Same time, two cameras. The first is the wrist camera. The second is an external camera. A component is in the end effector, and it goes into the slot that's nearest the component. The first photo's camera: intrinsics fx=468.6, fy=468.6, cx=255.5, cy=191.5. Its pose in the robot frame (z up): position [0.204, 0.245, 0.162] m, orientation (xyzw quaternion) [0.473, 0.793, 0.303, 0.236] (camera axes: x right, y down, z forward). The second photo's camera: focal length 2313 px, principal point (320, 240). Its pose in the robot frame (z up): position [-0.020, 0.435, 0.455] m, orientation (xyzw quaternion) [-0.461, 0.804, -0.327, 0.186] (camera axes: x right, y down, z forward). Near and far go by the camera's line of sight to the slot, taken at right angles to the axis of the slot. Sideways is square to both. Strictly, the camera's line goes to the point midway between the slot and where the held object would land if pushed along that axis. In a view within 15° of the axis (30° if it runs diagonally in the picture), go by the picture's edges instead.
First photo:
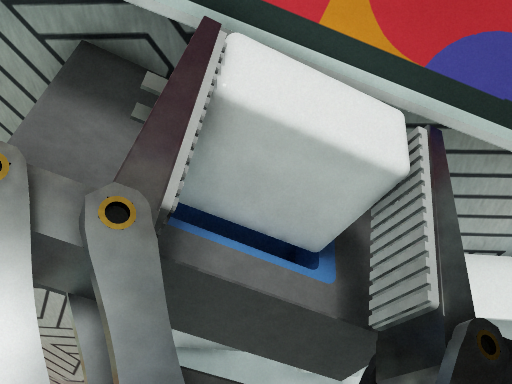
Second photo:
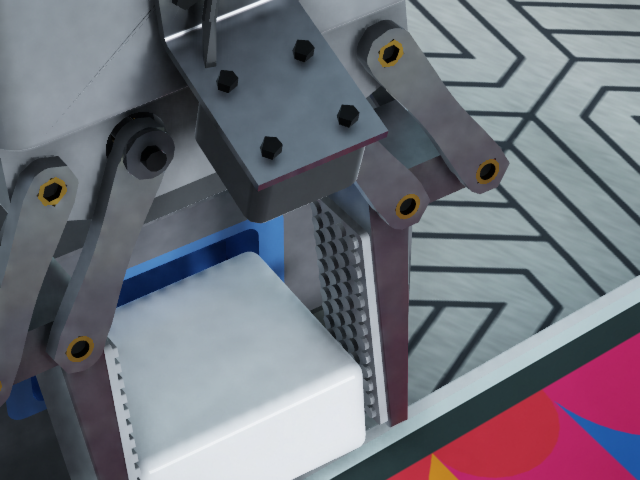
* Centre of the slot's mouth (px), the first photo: (242, 208)
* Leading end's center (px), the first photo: (246, 199)
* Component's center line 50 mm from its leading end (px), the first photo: (322, 99)
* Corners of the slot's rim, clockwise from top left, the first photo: (168, 147), (318, 209), (319, 272), (147, 208)
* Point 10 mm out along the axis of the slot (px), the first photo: (255, 191)
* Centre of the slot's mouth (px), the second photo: (146, 314)
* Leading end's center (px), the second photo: (150, 329)
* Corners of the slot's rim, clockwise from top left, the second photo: (23, 321), (258, 224), (260, 308), (34, 404)
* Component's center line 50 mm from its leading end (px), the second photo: (257, 458)
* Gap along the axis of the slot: 2.3 mm
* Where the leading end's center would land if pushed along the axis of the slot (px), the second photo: (146, 323)
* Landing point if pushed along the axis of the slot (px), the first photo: (244, 203)
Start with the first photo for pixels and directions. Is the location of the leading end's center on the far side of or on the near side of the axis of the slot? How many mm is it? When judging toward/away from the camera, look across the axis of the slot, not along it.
Far side, 2.8 mm
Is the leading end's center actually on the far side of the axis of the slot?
Yes
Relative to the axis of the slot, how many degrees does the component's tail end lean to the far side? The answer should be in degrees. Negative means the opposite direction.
-5.6
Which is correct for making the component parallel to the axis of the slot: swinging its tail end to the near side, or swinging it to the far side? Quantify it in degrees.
Far side, 5.6°
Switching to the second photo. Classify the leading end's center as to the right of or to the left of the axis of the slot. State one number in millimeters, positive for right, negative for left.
-1.2
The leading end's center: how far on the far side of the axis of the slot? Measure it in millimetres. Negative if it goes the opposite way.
2.7
